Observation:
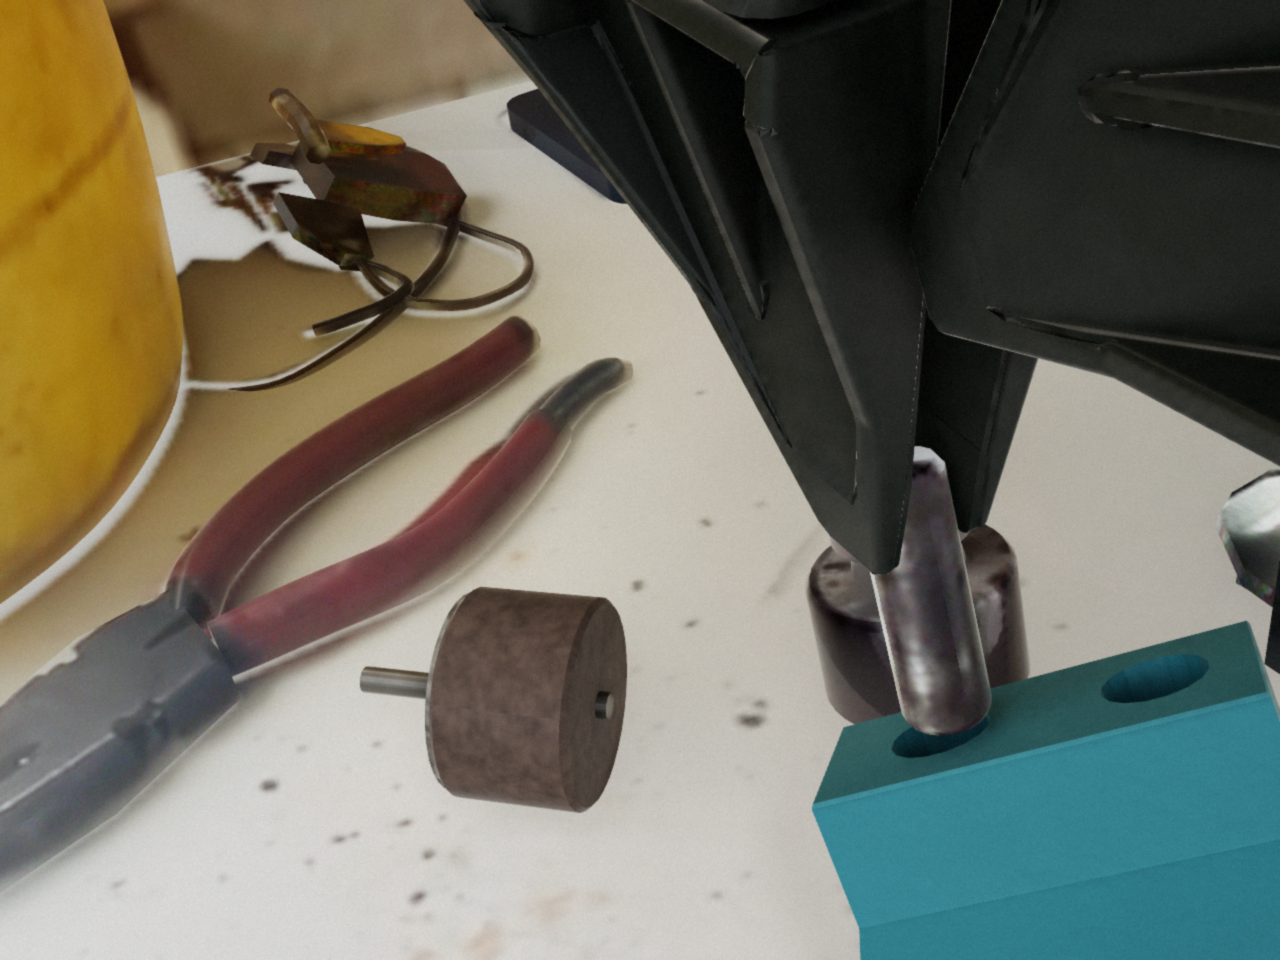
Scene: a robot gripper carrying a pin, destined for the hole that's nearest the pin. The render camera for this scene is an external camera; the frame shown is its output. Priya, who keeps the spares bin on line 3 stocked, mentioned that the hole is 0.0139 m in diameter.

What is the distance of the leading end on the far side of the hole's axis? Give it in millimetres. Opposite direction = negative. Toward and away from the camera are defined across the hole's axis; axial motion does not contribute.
-1.5
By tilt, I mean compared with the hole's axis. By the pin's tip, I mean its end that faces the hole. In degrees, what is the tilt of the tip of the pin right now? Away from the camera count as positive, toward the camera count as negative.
+11.8°
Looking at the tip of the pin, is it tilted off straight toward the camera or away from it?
Away
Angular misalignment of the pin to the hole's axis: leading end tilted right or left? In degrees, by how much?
Left, 7.5°
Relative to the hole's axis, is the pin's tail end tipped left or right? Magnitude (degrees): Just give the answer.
Right, 7.5°
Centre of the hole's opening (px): (940, 733)
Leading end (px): (948, 714)
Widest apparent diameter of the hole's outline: 104 px
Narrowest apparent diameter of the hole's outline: 37 px
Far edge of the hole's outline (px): (934, 716)
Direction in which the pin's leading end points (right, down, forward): [0.25, 0.91, 0.34]
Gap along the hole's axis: 2.6 mm
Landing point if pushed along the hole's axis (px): (955, 732)
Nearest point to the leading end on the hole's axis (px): (933, 715)
